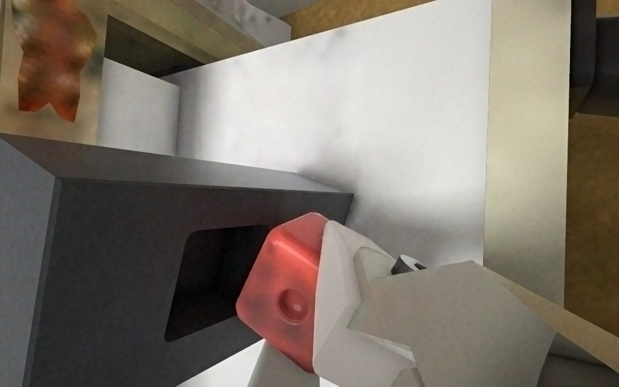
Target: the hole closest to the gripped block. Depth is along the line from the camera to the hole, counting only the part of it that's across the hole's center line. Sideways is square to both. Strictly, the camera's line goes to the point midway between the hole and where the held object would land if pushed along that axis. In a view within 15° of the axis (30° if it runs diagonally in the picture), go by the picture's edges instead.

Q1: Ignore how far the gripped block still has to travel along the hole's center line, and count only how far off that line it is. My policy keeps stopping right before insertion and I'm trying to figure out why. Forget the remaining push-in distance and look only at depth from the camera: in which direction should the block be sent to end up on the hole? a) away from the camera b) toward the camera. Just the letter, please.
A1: b
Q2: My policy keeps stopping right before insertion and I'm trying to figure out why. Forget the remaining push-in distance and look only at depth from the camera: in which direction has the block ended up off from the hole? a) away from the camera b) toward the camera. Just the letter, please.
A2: a
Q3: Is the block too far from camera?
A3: Yes
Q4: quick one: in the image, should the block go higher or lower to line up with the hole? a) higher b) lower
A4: b
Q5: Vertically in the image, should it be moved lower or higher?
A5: Lower
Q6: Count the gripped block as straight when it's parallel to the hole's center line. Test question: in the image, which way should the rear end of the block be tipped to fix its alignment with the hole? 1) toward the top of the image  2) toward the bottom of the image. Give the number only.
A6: 1
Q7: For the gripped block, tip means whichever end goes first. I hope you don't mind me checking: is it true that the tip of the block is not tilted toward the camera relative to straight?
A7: No
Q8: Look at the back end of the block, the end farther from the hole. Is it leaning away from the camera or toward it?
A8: Away
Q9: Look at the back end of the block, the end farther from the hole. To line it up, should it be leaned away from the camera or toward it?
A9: Toward it
